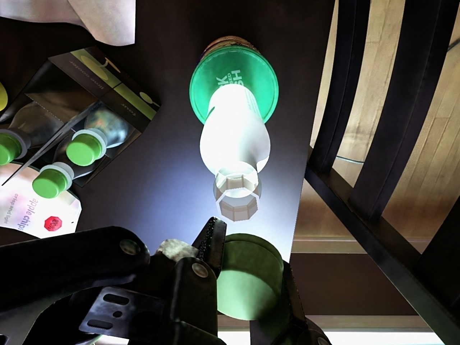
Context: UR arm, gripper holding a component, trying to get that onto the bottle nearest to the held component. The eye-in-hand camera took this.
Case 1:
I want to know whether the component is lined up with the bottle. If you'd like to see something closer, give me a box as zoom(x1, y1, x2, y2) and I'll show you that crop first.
zoom(150, 170, 320, 340)
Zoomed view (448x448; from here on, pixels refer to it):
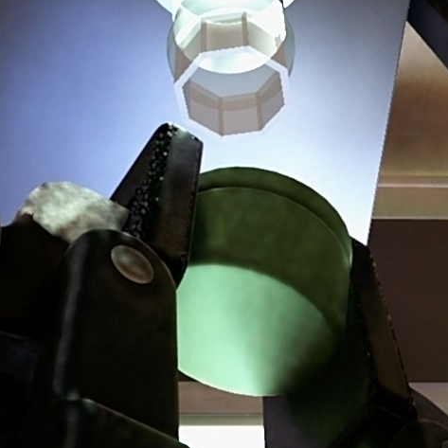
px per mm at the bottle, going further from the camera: 4.4
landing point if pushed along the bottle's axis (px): (245, 97)
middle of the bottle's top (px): (233, 96)
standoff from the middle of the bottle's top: 33 mm
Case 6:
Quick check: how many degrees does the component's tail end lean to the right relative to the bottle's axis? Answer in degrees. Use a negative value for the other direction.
-13
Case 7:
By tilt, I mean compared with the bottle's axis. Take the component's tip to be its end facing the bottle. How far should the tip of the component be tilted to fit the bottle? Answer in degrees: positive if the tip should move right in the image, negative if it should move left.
-13°
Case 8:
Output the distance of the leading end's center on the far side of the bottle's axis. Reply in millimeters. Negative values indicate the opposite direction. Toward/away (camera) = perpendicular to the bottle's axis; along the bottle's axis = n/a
1
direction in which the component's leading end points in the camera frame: [0.22, -0.50, 0.84]
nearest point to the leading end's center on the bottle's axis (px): (241, 235)
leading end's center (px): (256, 237)
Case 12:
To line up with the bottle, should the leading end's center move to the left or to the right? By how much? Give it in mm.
left, 2 mm
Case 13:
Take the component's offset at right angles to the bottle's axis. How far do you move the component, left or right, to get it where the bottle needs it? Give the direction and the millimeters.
2 mm left
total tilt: 13°
